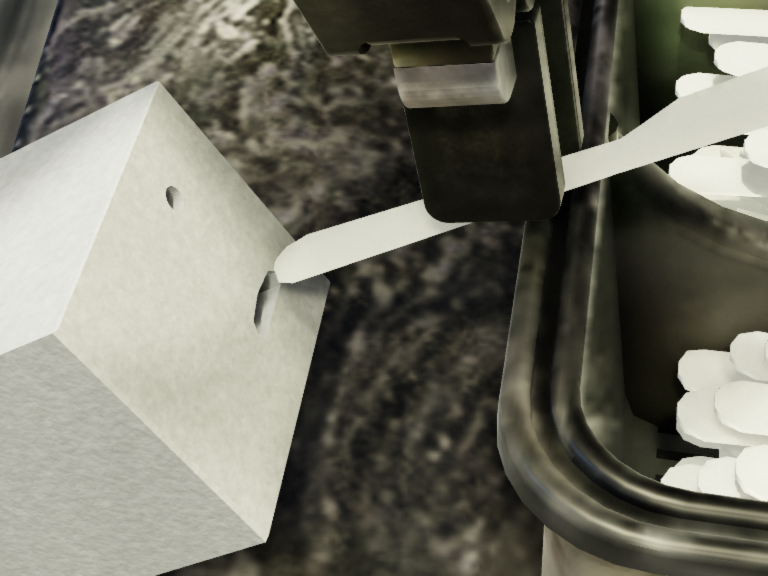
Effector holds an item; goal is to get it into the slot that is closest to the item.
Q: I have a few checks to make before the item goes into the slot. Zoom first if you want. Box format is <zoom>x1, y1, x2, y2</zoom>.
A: <zoom>240, 160, 470, 390</zoom>
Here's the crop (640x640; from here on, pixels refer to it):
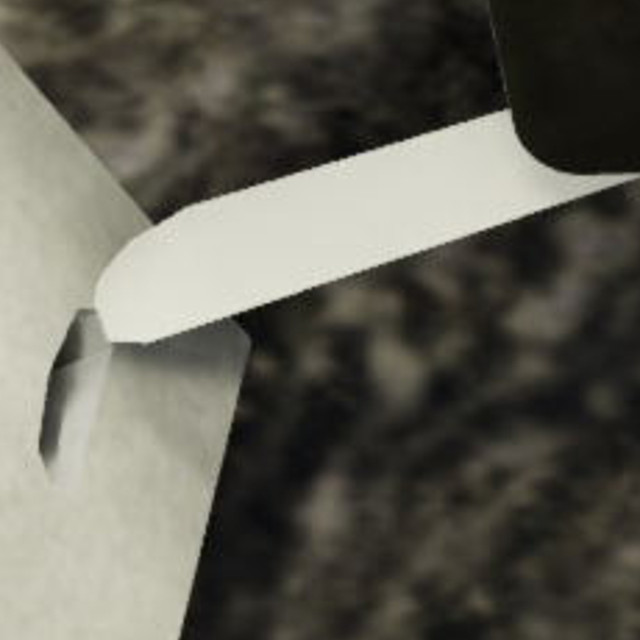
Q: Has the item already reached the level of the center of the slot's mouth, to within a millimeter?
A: yes
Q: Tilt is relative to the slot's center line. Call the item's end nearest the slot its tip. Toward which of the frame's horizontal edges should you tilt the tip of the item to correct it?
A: Toward the bottom edge
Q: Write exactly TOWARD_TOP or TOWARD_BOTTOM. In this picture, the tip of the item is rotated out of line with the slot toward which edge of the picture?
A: TOWARD_TOP
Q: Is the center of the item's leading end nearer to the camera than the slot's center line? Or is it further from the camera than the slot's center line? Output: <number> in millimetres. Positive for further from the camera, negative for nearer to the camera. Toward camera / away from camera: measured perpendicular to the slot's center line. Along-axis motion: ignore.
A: 7.1
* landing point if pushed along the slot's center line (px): [96, 297]
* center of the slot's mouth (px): [72, 392]
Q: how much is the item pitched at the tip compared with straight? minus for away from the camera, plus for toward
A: +2°
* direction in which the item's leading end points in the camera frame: [-0.86, 0.28, 0.43]
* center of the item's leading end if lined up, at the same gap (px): [78, 390]
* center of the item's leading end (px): [102, 295]
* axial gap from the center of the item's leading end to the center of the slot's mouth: 0.4 mm
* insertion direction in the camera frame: [-0.83, 0.31, 0.47]
